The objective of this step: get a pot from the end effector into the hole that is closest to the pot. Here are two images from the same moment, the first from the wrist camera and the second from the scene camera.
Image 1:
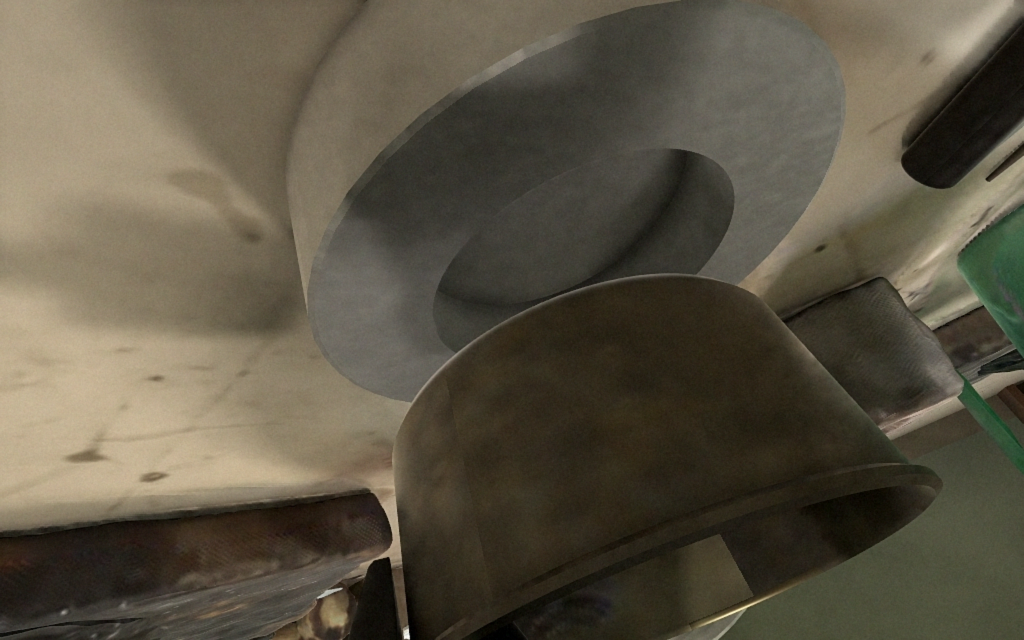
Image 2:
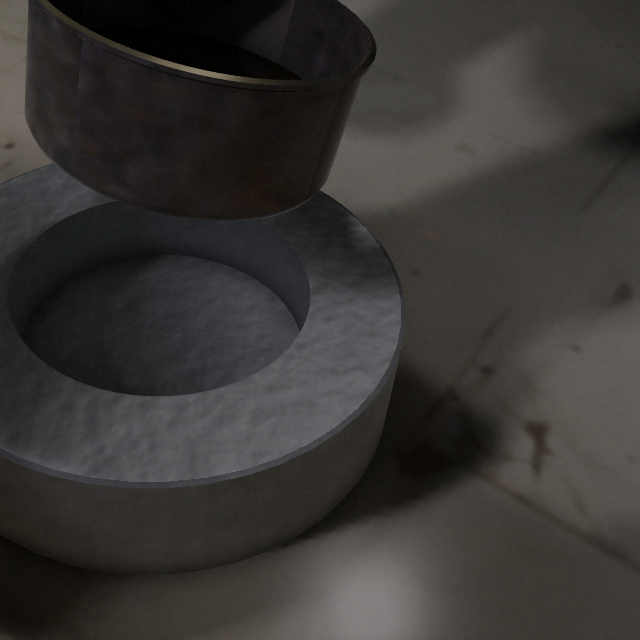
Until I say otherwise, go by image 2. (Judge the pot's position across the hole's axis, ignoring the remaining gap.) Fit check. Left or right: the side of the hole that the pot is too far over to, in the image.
Right
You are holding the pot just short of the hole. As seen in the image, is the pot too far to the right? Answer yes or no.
Yes
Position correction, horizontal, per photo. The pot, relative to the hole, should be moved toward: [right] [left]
Left
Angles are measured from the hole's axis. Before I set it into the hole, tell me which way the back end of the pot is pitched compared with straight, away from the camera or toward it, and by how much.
Away from the camera by 5°
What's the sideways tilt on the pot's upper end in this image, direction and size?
Right, 9°
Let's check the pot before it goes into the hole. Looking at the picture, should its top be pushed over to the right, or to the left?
Left
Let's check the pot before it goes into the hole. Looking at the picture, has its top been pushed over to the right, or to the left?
Right
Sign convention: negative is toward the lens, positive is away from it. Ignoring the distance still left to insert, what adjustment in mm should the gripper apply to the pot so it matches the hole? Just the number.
-17.6
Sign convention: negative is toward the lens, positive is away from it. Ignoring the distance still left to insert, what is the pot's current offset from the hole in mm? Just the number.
17.6
